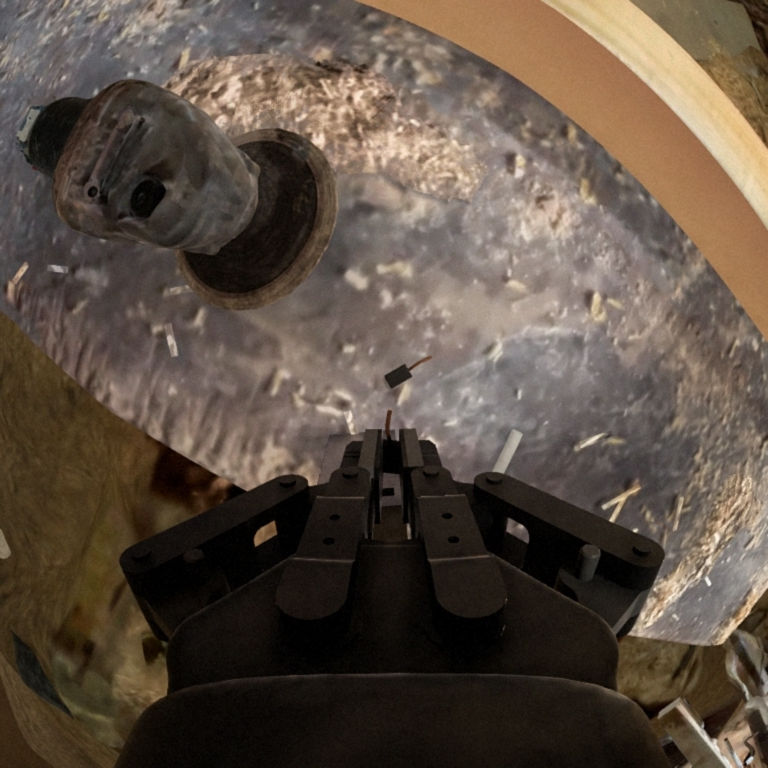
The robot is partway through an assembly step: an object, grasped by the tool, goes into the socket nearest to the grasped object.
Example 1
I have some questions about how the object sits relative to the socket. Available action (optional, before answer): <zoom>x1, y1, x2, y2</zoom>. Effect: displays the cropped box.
<zoom>330, 390, 460, 520</zoom>
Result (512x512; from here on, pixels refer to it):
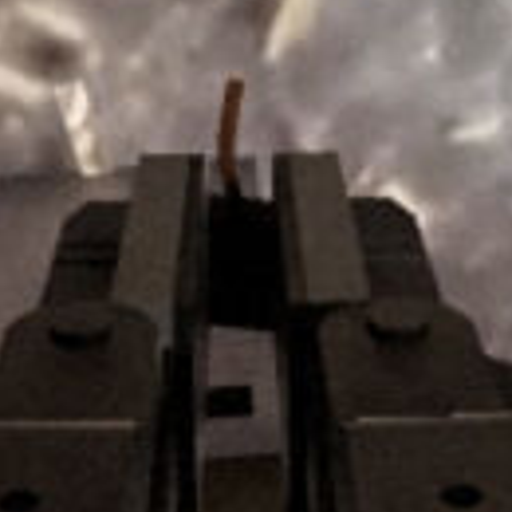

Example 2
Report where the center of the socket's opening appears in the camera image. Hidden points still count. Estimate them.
(209, 403)

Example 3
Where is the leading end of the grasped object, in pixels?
(240, 316)

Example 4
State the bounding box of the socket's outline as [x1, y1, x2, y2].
[164, 383, 255, 423]

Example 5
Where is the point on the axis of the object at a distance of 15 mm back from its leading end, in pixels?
(238, 199)

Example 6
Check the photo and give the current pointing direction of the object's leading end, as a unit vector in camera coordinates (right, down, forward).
[0.02, 0.91, 0.41]

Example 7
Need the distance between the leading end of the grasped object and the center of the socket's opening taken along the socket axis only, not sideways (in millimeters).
10.8

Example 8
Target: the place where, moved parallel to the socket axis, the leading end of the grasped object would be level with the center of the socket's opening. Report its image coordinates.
(247, 400)

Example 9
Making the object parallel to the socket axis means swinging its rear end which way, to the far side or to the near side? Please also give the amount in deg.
8 degrees to the far side

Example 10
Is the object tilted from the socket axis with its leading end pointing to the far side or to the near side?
Far side

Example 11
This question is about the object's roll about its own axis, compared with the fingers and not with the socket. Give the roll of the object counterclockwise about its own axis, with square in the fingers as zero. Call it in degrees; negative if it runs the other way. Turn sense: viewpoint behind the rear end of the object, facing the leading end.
-12

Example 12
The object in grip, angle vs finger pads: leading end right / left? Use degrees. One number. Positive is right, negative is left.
0

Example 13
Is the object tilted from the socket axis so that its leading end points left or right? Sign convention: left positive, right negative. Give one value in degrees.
3

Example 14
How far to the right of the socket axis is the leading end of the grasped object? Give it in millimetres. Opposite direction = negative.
4.3

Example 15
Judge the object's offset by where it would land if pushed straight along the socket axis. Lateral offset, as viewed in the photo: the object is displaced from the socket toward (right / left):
Right

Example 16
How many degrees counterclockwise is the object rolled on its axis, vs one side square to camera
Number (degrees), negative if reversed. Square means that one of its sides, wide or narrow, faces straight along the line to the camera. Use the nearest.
-12

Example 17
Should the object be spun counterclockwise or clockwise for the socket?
Counterclockwise

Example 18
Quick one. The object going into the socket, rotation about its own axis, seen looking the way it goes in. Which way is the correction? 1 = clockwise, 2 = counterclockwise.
2
